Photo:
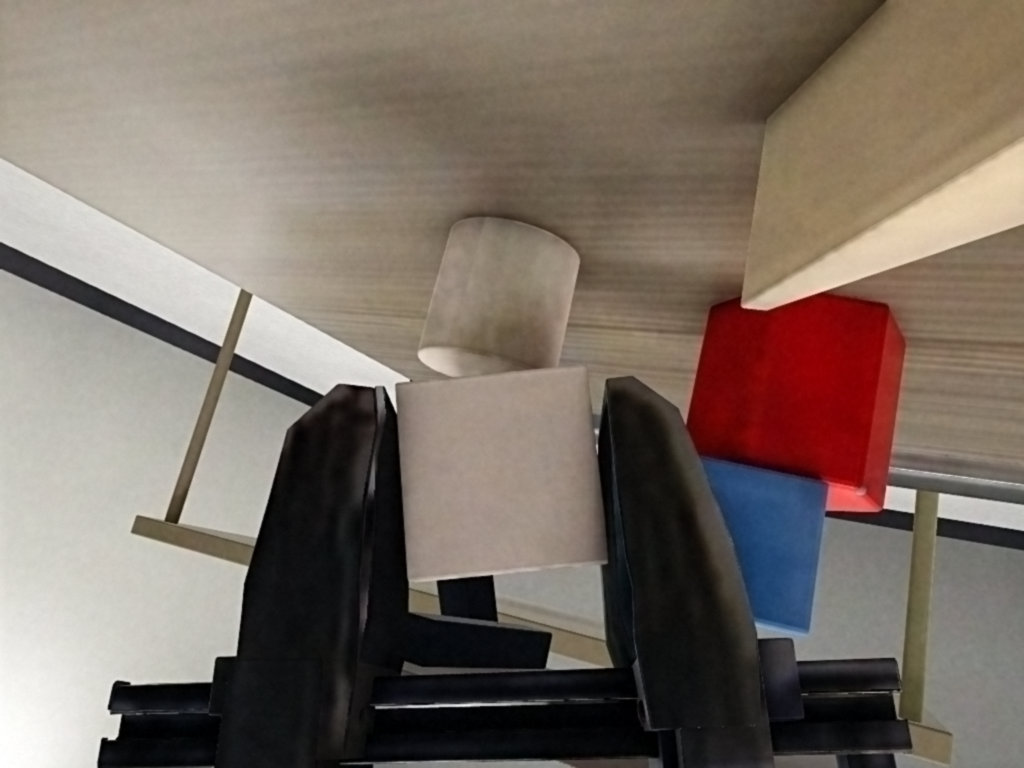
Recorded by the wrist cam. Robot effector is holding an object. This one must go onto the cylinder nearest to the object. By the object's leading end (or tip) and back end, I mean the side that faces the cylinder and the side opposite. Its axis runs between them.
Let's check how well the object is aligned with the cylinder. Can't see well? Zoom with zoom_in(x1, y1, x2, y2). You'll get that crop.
zoom_in(310, 170, 790, 650)
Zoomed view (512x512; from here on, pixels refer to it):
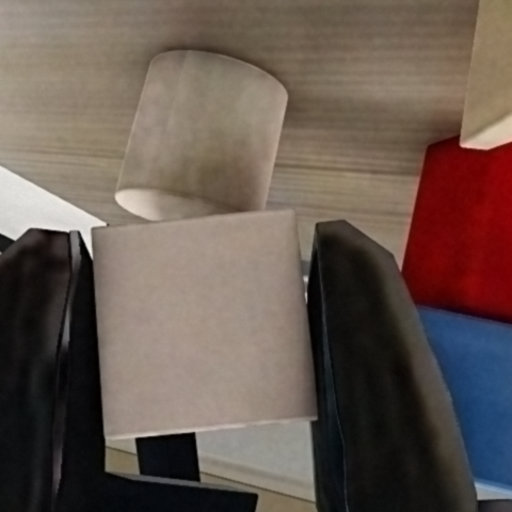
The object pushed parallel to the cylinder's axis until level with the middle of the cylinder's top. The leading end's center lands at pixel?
[217, 196]
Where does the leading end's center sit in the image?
[202, 258]
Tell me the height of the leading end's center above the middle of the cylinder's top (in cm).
1.16 cm
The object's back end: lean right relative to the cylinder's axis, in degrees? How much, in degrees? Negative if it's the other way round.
18
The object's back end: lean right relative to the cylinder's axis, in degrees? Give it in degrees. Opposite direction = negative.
18
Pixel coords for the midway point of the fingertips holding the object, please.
[202, 260]
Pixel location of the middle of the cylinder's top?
[186, 216]
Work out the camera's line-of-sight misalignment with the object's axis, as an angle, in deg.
79°
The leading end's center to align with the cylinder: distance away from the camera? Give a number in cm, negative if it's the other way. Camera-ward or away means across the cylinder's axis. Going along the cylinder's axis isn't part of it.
2.06
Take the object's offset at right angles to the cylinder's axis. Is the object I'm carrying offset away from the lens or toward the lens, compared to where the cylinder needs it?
It's offset toward the lens.
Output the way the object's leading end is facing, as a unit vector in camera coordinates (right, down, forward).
[-0.09, -0.97, 0.22]
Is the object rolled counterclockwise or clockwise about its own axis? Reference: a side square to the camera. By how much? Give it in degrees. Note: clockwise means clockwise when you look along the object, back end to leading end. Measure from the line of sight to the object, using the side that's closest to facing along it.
counterclockwise, 1°
